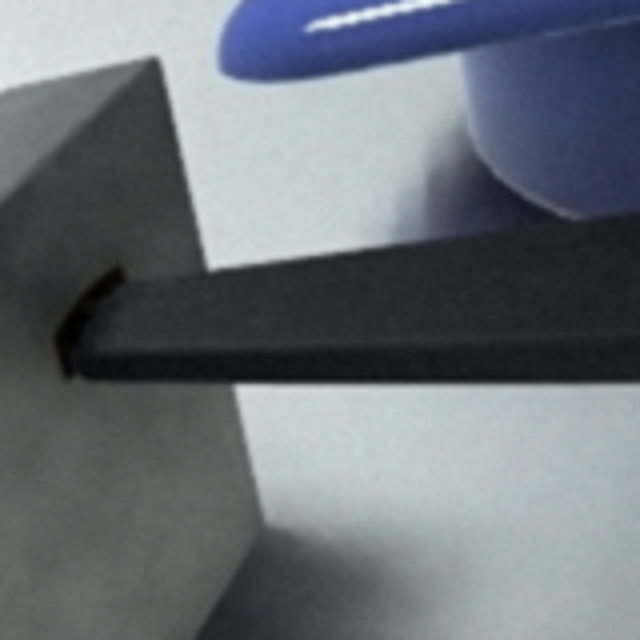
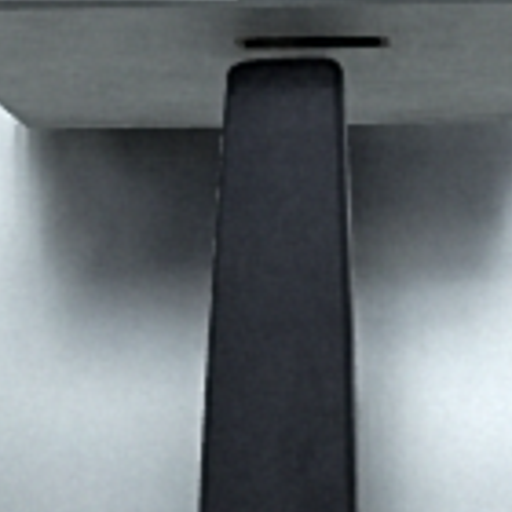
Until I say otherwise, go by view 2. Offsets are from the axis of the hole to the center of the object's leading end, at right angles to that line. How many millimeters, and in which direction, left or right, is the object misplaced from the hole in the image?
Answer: 2 mm, left

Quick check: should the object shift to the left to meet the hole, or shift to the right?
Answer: It should shift to the right.

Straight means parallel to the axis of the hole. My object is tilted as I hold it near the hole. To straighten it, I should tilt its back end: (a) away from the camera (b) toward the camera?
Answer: a
